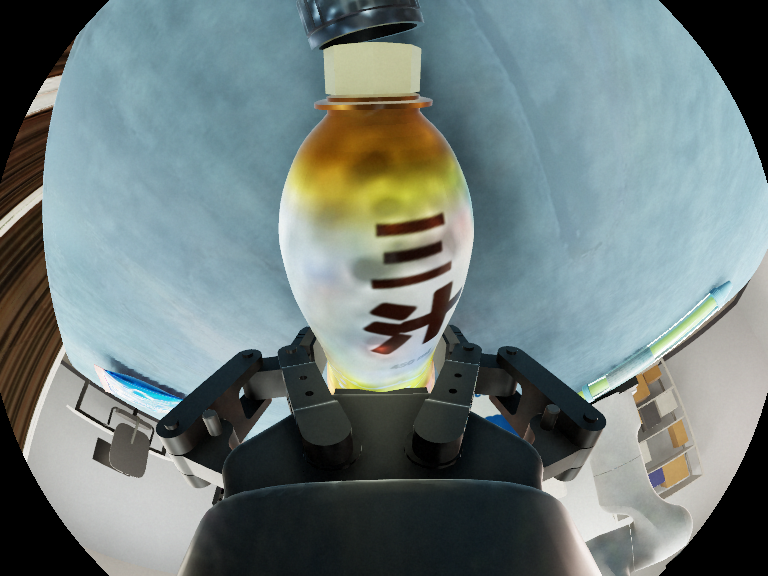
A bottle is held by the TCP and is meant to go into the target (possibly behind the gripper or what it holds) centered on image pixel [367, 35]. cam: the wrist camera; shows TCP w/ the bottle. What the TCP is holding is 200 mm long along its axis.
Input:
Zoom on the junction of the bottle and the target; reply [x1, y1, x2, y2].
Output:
[200, 0, 560, 360]
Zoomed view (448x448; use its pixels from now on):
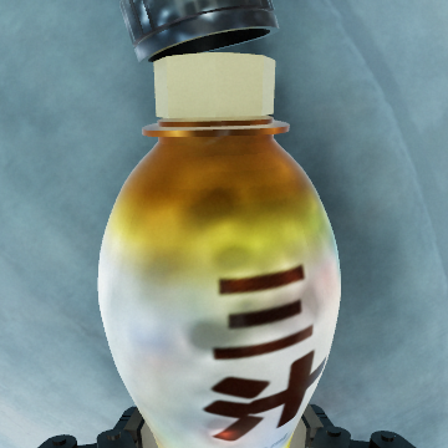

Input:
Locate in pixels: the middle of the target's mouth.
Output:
(208, 44)

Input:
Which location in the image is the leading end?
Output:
(214, 57)

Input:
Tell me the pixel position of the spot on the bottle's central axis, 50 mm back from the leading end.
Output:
(218, 256)

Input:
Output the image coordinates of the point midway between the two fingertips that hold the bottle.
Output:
(223, 417)

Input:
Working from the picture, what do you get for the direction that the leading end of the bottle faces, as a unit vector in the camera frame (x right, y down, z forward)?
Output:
[0.00, -0.71, -0.70]

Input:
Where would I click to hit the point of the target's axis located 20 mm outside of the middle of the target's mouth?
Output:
(231, 123)

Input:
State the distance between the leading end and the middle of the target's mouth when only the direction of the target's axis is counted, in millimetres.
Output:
3.8 mm

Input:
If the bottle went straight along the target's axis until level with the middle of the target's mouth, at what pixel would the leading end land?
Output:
(209, 42)

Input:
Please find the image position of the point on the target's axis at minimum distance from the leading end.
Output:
(213, 58)

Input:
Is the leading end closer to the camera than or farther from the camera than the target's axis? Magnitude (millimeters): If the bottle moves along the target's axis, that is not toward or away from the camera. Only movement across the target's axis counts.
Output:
closer, 2.2 mm

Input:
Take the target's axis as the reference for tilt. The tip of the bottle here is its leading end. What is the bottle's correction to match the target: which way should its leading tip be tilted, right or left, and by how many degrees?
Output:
Left, 14 degrees

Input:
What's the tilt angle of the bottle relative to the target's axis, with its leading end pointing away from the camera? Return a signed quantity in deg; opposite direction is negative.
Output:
1

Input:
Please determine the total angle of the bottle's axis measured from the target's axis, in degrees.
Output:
14 degrees
